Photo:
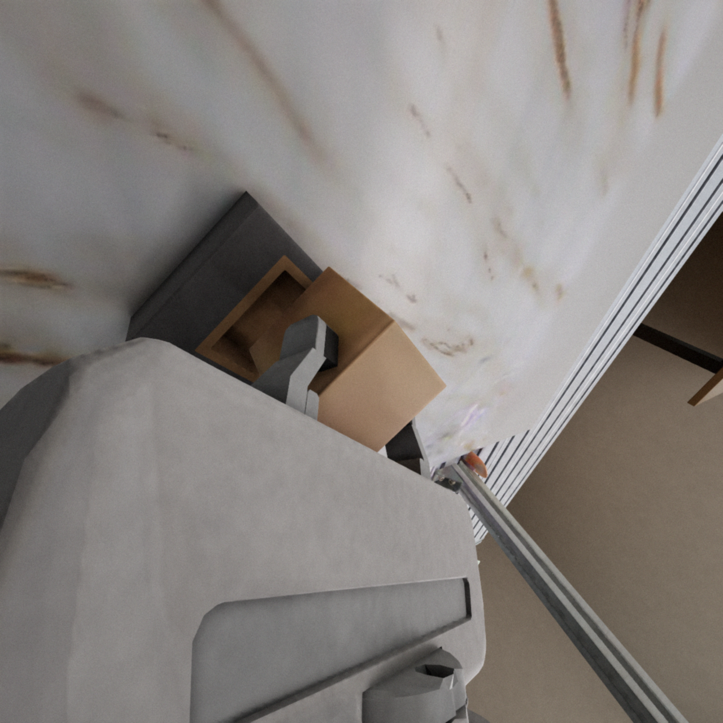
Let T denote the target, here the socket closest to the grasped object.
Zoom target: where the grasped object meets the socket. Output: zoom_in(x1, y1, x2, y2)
zoom_in(90, 170, 440, 520)
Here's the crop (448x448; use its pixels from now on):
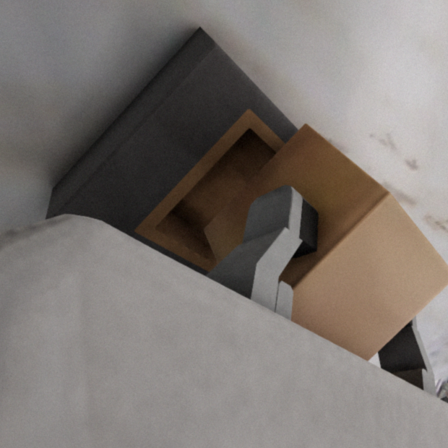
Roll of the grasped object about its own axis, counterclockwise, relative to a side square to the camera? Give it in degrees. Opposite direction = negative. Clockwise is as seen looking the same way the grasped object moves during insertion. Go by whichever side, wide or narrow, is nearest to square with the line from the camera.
9
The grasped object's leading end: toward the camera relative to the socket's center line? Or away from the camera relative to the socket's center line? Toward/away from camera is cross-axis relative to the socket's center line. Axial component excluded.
Toward
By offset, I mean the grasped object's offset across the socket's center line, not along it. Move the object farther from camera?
Yes
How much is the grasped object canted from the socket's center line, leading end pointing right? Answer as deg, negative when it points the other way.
-2
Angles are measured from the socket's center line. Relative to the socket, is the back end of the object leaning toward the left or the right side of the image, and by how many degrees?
Toward the right side, 2 degrees
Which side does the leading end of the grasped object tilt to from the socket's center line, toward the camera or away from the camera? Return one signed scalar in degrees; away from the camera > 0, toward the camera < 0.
0
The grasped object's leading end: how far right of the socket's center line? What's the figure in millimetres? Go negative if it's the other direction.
19.1
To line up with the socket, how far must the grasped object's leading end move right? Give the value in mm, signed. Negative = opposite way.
-19.1
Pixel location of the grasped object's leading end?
[299, 216]
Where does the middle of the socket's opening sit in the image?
[251, 216]
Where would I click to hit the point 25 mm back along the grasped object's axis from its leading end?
[322, 246]
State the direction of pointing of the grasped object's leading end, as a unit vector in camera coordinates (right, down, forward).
[-0.46, -0.54, 0.70]
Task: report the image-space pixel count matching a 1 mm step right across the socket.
2.1
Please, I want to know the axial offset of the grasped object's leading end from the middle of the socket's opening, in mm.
20.9
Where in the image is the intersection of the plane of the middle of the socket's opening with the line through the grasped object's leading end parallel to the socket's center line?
[284, 194]
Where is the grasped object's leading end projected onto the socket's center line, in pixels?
[263, 240]
